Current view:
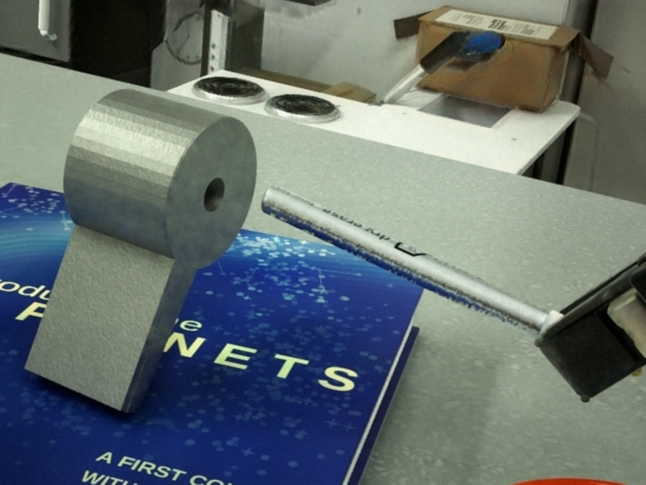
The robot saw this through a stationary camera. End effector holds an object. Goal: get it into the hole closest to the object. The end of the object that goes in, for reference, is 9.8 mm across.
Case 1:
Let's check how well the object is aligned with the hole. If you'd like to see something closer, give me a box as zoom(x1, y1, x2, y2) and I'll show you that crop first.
zoom(180, 130, 380, 330)
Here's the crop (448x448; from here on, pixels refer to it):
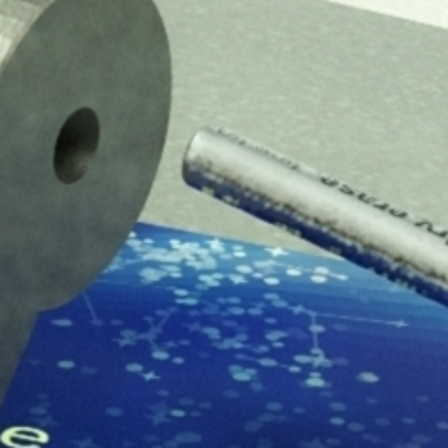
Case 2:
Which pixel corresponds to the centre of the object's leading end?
(197, 152)
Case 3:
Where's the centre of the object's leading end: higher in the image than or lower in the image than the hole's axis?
higher
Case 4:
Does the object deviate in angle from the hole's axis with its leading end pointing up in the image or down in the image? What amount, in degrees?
up, 7°
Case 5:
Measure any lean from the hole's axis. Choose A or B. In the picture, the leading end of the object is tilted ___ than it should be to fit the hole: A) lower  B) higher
B
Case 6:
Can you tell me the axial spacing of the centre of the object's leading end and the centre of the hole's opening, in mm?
18.8 mm
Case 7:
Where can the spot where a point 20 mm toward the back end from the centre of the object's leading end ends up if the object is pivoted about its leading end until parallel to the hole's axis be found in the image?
(317, 189)
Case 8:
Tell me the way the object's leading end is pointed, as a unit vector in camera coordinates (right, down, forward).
[-0.85, -0.40, 0.35]
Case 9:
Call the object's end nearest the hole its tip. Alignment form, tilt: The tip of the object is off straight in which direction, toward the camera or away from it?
The tip is off straight by 4° toward the camera.
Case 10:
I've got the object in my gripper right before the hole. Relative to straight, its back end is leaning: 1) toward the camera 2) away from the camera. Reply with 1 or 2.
2
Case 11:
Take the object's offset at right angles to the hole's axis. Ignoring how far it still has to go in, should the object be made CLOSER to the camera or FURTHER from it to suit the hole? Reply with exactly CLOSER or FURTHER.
CLOSER
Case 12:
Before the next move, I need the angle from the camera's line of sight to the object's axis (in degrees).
66°
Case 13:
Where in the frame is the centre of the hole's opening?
(76, 145)
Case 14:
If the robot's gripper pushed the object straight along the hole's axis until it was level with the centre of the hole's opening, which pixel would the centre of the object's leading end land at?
(90, 119)
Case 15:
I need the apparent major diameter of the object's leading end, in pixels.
68 px
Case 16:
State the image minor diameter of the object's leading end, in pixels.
28 px
